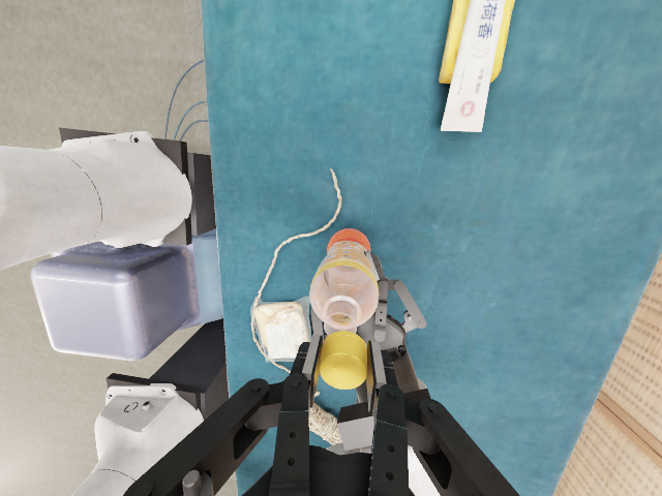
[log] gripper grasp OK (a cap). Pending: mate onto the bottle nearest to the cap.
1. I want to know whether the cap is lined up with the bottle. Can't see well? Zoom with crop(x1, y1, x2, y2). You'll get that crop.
crop(300, 260, 420, 380)
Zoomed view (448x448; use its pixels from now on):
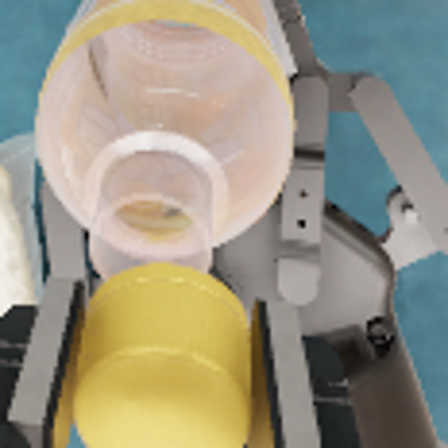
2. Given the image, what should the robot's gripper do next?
Swing the cap's back end 5° closer to the camera, pivoting on its leading end. Shift the cap 4 mm left and 4 mm closer to the camera. Then push it straight on.
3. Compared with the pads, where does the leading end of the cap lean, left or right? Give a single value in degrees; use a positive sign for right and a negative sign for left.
0
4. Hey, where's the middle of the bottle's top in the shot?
(150, 248)
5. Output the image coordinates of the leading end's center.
(166, 330)
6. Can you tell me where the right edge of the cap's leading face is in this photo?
(249, 339)
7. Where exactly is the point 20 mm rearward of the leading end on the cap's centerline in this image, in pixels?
(160, 420)
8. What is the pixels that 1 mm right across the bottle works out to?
4.9
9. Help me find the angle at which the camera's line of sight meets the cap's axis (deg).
43°
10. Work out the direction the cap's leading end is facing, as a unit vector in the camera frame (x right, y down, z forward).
[0.10, -0.36, 0.93]
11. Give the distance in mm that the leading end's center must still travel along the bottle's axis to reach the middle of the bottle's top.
19 mm
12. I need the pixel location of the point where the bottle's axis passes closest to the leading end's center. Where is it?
(144, 310)
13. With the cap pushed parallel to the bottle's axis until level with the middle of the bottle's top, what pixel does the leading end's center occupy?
(169, 267)
